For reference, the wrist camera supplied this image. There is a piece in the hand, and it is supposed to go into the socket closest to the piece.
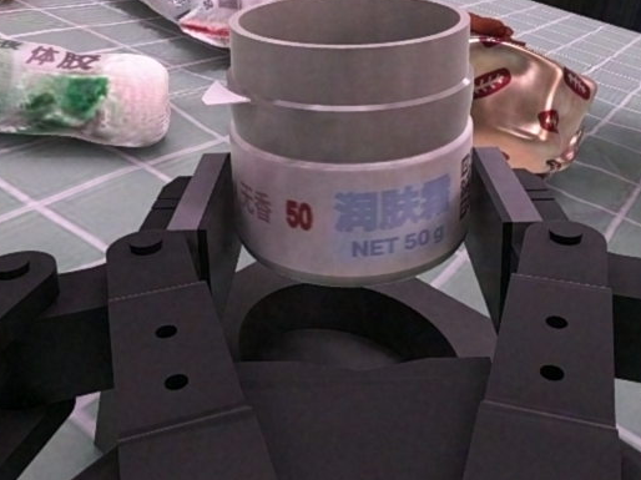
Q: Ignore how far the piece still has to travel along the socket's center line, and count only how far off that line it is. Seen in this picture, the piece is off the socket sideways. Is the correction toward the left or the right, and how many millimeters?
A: Toward the right, 6.3 mm
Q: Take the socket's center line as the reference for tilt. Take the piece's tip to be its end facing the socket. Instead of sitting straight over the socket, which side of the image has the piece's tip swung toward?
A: Right
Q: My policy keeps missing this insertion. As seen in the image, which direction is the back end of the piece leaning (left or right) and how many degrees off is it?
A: Left, 13 degrees
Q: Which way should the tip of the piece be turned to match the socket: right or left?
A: Left
